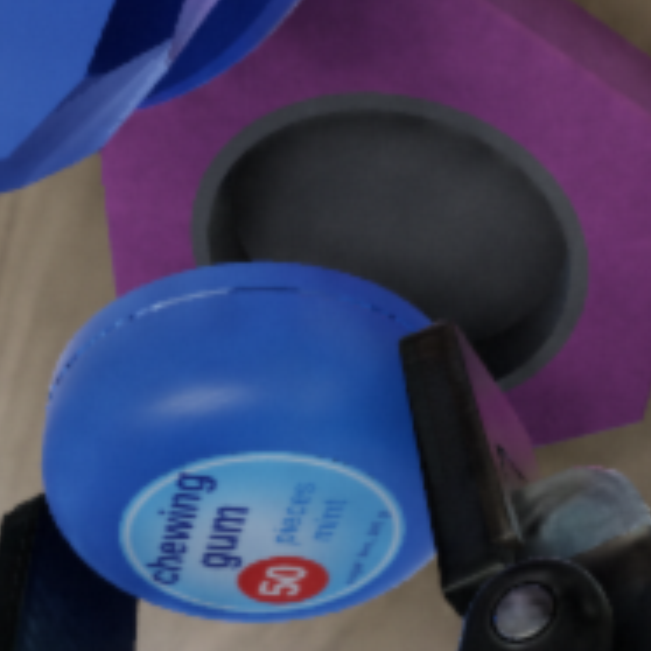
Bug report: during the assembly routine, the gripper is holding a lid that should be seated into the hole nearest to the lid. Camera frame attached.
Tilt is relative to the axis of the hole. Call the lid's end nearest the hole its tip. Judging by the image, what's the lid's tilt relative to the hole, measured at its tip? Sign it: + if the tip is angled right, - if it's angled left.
-15.7°
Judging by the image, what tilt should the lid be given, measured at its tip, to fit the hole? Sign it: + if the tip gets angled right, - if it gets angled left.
15.7°
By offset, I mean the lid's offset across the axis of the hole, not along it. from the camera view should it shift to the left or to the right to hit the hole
to the right
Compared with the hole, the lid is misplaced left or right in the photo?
Left
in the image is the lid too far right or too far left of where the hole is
too far left
